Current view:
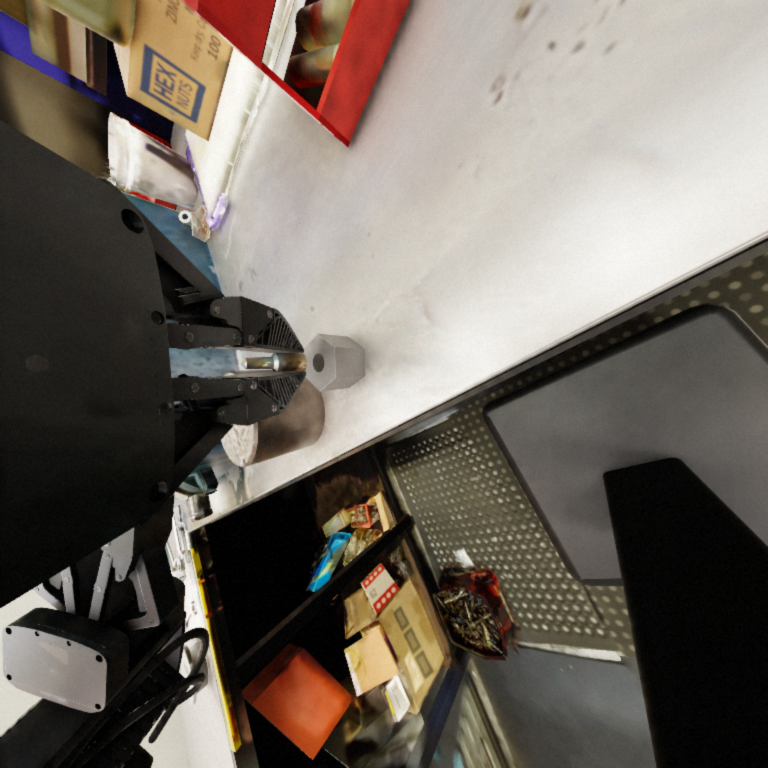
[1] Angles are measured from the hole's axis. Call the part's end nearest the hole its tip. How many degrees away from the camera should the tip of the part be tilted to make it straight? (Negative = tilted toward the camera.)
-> 8°
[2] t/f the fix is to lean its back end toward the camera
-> true
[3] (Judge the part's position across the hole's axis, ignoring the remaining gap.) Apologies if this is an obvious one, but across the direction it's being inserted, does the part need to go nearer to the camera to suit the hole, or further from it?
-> nearer
